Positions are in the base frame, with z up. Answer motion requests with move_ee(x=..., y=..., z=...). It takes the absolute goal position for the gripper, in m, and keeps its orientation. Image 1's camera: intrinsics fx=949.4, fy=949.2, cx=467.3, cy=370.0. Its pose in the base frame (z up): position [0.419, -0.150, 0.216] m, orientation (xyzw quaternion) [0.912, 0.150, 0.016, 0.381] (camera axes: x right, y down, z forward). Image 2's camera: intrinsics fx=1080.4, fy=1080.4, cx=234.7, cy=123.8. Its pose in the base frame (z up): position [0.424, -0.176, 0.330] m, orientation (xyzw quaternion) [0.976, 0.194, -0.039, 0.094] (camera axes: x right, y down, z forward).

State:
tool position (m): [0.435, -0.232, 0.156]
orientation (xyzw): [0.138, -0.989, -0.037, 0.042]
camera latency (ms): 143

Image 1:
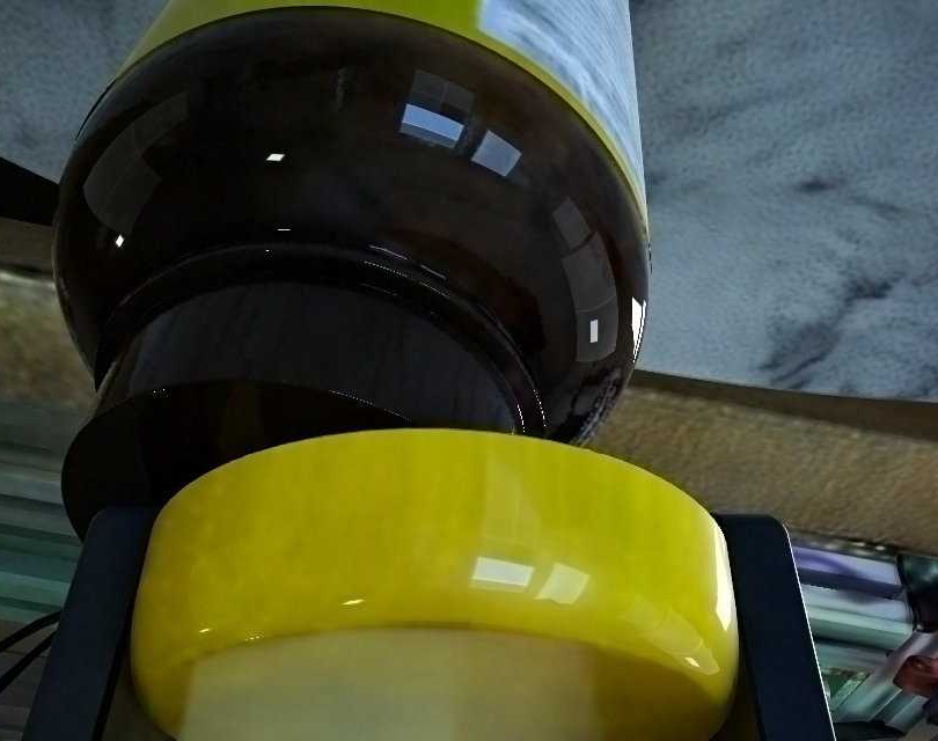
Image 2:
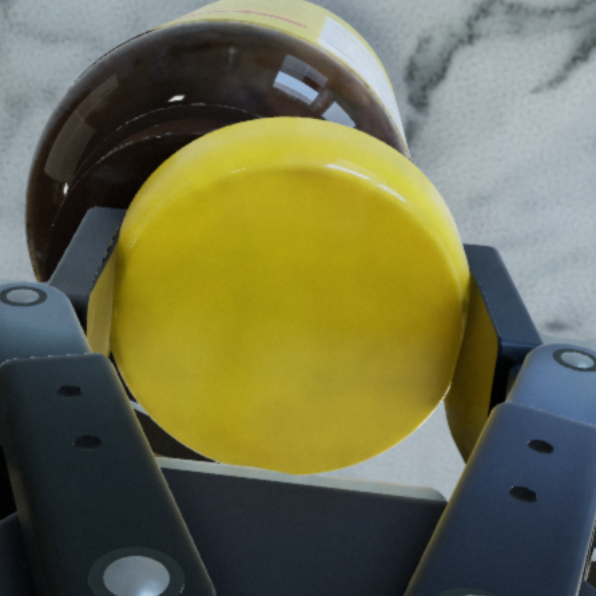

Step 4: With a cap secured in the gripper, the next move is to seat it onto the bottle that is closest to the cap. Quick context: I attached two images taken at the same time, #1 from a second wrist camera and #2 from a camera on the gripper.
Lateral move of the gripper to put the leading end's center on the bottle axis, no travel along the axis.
move_ee(x=0.420, y=-0.240, z=0.156)
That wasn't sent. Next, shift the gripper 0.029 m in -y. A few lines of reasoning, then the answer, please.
Now at [0.435, -0.232, 0.156]
Move by [0.000, -0.029, 0.000]
x: 0.435 + 0.000 = 0.435
y: -0.232 - 0.029 = -0.261
z: 0.156 + 0.000 = 0.156
So: move_ee(x=0.435, y=-0.261, z=0.156)
